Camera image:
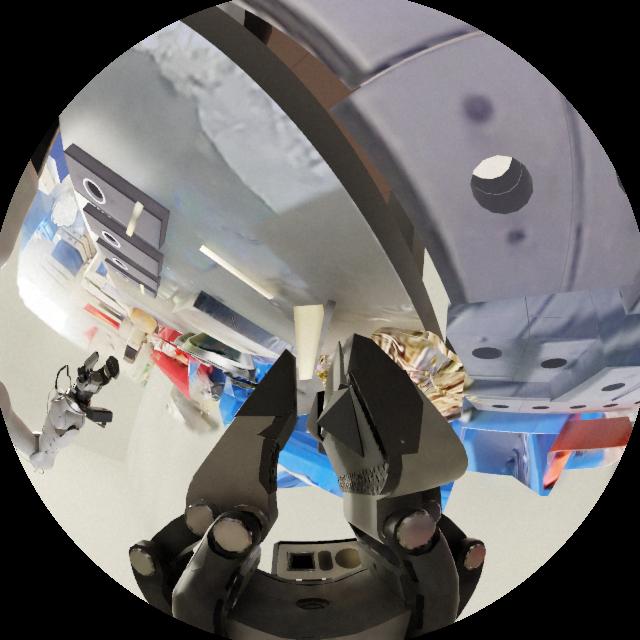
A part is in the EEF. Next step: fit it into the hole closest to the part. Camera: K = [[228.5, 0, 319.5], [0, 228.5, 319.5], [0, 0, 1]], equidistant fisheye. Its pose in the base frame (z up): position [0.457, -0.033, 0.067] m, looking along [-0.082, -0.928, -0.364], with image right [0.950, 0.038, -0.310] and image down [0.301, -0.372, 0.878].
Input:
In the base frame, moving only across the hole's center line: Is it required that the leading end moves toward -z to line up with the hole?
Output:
no
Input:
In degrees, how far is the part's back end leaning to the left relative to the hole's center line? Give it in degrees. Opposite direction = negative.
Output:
0
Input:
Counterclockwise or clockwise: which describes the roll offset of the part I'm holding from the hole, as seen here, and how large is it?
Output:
Counterclockwise, 25°.
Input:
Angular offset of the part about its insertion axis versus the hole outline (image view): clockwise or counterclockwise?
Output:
counterclockwise
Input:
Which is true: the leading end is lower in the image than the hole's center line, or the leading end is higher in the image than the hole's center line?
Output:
higher
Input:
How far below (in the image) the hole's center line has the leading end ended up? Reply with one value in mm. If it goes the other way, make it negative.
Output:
-4.4
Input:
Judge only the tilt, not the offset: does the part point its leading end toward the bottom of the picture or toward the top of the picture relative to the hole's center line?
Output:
down
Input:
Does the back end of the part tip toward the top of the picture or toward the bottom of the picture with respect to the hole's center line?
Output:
up
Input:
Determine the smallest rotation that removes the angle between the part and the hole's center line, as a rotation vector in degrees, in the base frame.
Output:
[4, 0, -1]
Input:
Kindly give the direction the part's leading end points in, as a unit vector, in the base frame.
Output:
[-0.01, -1.00, 0.07]
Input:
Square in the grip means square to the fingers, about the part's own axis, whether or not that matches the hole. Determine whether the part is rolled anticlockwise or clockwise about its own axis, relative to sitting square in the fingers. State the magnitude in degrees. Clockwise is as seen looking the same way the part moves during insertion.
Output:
anticlockwise, 7°
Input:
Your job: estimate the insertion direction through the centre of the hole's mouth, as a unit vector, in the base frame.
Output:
[-0.03, -1.00, 0.00]
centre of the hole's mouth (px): (300, 391)
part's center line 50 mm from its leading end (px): (307, 338)
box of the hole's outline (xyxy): [294, 387, 306, 395]
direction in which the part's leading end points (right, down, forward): [-0.07, 0.42, 0.90]
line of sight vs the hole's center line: 3°
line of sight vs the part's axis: 11°
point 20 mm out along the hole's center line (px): (300, 388)
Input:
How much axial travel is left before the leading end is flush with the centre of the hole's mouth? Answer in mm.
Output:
Unclear from nearly end-on: roughly 22 to 36 mm. A look from the side would help.
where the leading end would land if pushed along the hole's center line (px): (304, 384)
